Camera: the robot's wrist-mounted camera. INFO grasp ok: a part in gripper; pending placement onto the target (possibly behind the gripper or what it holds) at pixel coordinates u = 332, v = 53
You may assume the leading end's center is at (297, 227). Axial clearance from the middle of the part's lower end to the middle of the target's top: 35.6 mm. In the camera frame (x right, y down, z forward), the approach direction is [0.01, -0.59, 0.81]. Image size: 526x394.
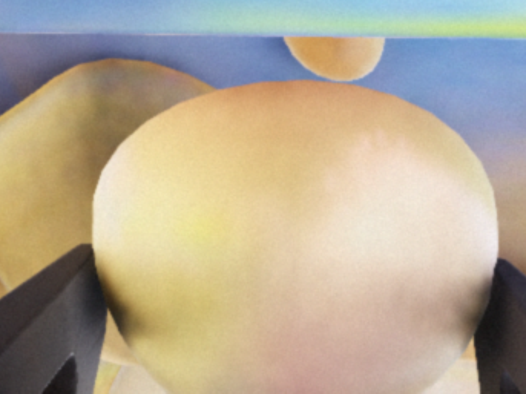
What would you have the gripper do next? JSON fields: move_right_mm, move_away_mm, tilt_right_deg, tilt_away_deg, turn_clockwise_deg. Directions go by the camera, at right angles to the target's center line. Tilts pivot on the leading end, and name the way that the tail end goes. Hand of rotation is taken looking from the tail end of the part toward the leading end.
{"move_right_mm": 5.3, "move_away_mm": -3.5, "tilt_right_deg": 0, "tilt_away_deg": -2, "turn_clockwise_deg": 0}
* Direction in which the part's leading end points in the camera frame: [0.01, -0.61, 0.79]
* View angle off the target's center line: 38 deg
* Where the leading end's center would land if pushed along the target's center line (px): (301, 68)
